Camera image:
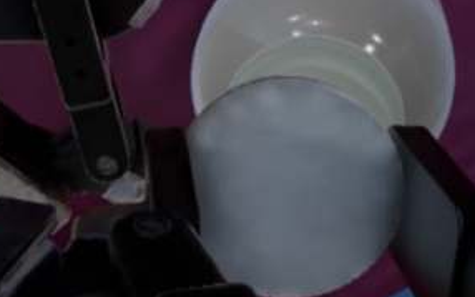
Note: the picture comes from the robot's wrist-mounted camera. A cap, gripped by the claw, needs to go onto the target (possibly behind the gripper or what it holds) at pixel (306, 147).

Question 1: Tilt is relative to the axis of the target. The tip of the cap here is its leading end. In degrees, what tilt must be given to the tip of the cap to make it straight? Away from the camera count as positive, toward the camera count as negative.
-7°
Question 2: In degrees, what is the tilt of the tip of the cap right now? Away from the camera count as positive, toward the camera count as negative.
+7°
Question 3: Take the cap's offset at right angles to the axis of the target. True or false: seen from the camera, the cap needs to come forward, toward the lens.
False
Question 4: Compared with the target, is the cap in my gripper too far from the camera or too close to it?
It's too close to the camera.
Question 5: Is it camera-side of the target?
Yes.
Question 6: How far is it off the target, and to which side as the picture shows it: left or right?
4 mm to the left
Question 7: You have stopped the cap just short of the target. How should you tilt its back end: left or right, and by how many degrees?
Left, 11°
